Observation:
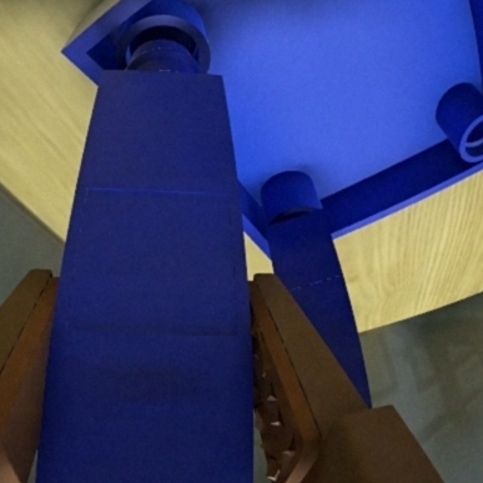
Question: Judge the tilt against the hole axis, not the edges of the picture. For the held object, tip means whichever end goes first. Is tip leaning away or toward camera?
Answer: toward
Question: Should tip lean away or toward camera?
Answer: away
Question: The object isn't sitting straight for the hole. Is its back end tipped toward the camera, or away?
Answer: Away
